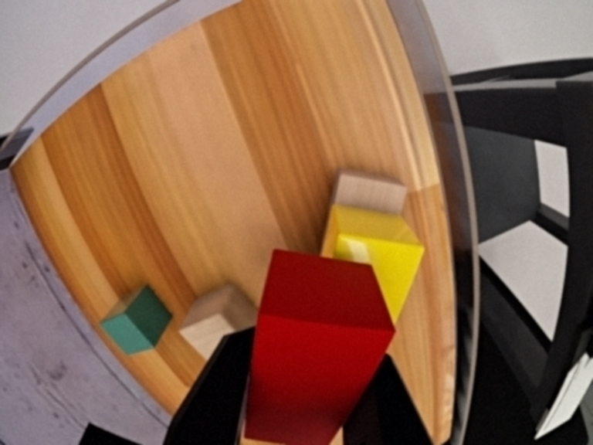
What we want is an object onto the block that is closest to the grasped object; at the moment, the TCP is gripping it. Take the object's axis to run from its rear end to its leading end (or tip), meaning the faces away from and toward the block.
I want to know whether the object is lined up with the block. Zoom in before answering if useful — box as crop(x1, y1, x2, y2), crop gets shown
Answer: crop(140, 105, 480, 445)
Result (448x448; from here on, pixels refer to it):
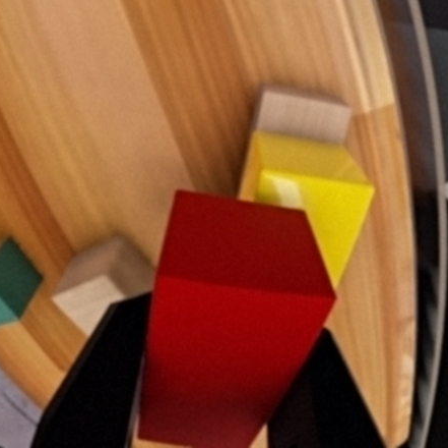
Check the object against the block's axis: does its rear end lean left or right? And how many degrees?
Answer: right, 1°
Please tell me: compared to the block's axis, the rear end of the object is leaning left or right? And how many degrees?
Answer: right, 1°
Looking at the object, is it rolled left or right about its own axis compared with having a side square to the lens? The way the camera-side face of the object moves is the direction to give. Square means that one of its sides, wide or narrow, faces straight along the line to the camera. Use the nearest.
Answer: right
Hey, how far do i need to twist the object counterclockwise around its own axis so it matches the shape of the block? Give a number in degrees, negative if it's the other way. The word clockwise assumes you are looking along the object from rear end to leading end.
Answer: 1
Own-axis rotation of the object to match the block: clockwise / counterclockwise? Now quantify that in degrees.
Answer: counterclockwise, 1°
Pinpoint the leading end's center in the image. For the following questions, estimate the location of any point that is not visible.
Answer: (216, 299)
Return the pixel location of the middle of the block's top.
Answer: (289, 279)
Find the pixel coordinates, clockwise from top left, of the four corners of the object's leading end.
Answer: (174, 188), (307, 210), (245, 371), (149, 358)
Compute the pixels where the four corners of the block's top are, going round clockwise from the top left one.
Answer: (260, 169), (377, 187), (306, 353), (215, 345)
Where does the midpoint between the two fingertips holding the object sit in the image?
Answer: (216, 333)
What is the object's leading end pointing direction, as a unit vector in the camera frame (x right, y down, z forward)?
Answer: [0.03, -0.38, 0.93]
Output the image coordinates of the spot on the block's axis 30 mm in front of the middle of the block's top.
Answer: (304, 366)
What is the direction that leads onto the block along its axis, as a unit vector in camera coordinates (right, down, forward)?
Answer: [0.05, -0.37, 0.93]
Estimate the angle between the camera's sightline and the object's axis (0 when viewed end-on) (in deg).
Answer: 44°
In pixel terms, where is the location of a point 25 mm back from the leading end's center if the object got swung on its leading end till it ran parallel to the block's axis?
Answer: (212, 379)
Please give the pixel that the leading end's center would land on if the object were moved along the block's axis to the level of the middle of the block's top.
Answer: (217, 280)
